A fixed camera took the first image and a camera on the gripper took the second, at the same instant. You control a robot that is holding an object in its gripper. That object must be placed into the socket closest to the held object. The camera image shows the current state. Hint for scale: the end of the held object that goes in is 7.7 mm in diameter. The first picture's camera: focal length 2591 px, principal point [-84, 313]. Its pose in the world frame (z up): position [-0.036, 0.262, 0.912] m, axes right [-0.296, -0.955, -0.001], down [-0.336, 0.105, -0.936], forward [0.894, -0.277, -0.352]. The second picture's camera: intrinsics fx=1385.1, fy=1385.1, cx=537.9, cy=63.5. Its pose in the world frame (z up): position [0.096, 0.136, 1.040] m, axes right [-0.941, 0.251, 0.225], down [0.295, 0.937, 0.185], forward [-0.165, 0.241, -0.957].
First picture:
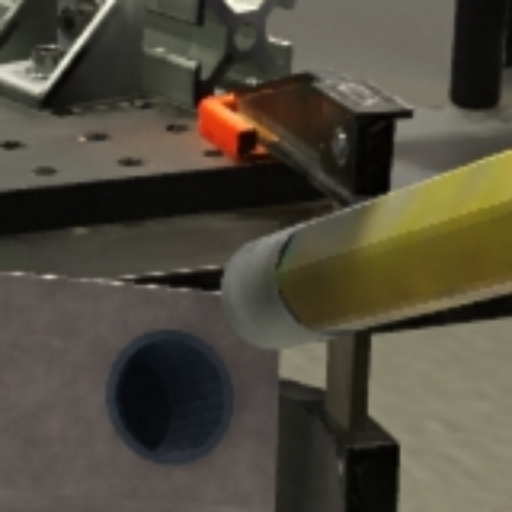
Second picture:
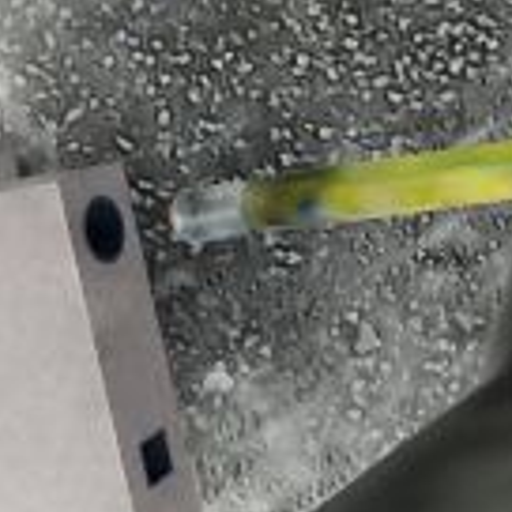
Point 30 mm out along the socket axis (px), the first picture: [338, 353]
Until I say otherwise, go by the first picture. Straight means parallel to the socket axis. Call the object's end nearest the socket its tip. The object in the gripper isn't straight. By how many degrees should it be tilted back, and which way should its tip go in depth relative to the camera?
2°, tip toward the camera
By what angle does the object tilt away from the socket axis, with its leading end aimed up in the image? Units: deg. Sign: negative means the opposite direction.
1
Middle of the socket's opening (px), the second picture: [104, 230]
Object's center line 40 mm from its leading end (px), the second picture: [452, 181]
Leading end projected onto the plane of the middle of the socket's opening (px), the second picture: [81, 236]
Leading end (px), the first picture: [261, 296]
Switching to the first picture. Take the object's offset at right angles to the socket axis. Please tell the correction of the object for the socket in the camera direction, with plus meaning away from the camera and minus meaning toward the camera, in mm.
-2 mm
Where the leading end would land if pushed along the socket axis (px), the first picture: [177, 324]
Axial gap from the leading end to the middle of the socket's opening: 16 mm
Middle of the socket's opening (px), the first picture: [170, 397]
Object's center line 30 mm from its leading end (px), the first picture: [450, 239]
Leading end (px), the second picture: [180, 219]
